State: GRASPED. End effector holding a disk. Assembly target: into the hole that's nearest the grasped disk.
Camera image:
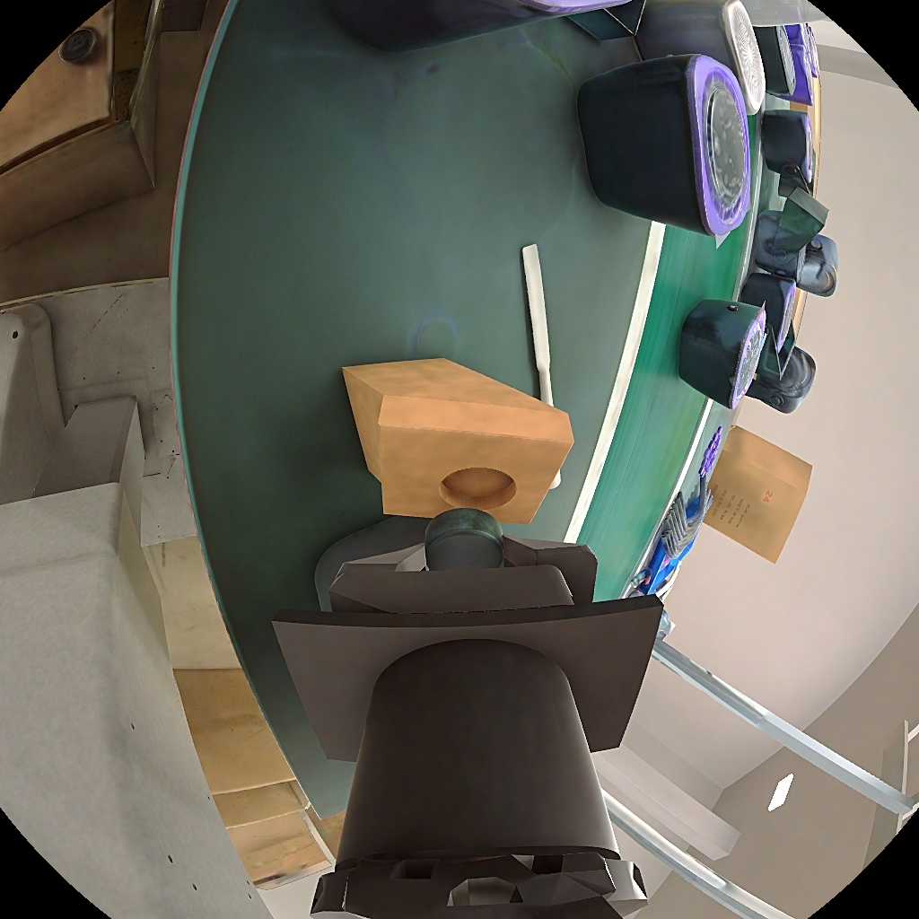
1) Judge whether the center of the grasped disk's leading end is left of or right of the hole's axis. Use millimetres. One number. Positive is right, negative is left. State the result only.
-7

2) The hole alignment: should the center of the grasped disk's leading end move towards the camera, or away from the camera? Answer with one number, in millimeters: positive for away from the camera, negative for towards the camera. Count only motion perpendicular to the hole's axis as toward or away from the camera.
-6

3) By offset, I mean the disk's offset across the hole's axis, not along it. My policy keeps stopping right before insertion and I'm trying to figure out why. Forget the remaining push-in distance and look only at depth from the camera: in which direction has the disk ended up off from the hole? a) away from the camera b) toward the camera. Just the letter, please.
a

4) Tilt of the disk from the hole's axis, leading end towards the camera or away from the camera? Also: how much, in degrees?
16° away

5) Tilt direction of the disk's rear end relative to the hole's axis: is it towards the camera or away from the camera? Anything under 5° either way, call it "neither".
Towards

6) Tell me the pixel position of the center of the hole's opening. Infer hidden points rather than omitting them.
(477,490)

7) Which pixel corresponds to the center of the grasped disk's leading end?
(463,535)

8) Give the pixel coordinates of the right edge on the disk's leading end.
(502,534)

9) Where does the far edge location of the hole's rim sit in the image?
(477,510)

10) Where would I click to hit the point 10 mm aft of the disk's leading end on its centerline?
(464,550)

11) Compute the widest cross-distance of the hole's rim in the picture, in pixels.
78

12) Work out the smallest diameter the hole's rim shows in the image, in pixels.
43

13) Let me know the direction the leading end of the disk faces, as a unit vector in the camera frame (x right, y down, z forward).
[-0.01, -0.58, 0.81]
